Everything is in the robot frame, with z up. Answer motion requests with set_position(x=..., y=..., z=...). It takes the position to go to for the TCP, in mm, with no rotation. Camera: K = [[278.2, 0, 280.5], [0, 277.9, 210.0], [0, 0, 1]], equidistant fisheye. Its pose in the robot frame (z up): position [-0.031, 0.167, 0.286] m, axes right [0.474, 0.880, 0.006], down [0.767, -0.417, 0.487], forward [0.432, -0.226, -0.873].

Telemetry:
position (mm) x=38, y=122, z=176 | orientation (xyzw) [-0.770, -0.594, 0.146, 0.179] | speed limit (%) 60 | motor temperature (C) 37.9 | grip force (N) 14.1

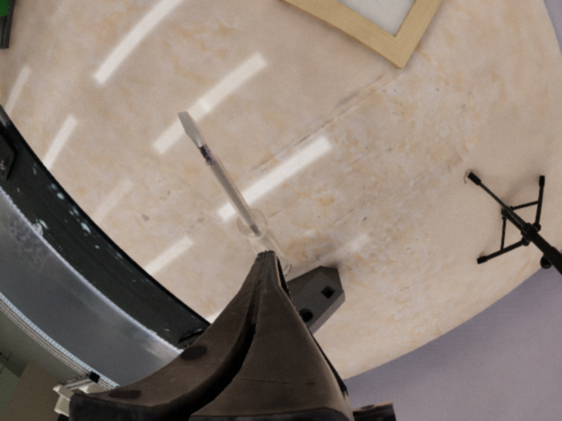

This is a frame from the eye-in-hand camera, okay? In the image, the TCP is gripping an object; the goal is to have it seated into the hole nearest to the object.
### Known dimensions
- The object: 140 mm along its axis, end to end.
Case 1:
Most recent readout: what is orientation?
[-0.770, -0.594, 0.146, 0.179]

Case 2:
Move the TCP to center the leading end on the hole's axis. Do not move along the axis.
set_position(x=40, y=118, z=181)
